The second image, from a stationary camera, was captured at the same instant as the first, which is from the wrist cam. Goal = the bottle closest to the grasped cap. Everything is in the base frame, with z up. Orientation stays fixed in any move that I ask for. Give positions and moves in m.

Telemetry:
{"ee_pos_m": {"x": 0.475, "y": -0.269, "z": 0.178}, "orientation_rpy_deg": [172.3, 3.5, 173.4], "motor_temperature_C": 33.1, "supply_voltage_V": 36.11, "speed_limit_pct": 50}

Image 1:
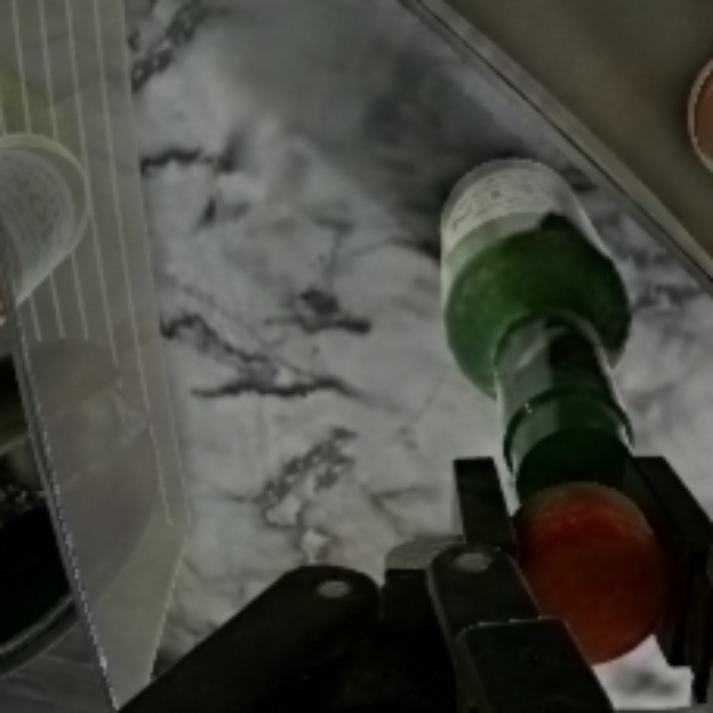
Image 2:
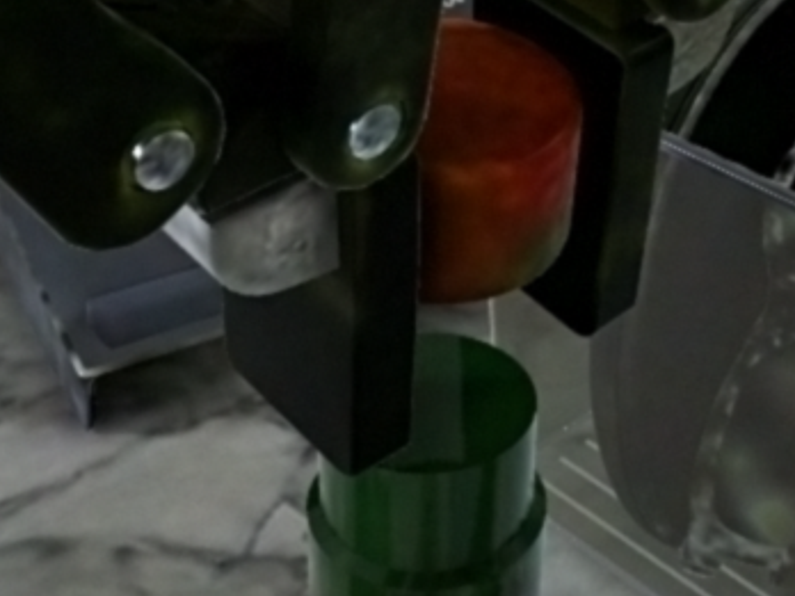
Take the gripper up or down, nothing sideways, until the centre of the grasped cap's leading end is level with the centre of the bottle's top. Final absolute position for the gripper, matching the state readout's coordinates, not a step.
{"x": 0.475, "y": -0.269, "z": 0.158}
